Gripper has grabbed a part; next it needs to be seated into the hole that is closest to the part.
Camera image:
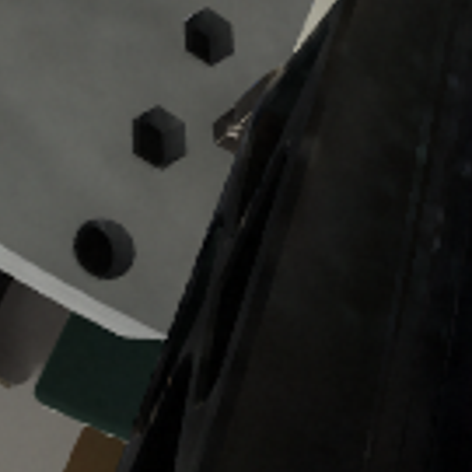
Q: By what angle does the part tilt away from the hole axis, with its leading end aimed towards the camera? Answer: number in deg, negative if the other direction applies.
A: -4

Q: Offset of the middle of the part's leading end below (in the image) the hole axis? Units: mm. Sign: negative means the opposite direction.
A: 4

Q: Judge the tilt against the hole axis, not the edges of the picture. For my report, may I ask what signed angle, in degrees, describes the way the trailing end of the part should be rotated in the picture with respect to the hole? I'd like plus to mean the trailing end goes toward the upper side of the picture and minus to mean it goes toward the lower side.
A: -9°

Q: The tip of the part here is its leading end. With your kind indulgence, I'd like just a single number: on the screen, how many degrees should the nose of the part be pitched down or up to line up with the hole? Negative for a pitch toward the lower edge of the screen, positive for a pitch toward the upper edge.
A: +9°

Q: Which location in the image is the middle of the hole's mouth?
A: (159, 137)

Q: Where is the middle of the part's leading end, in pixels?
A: (229, 135)

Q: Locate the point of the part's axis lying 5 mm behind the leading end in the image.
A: (239, 127)

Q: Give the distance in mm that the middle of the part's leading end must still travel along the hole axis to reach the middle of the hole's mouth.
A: 30 mm

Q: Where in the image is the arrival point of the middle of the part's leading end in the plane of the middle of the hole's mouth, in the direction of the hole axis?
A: (157, 160)
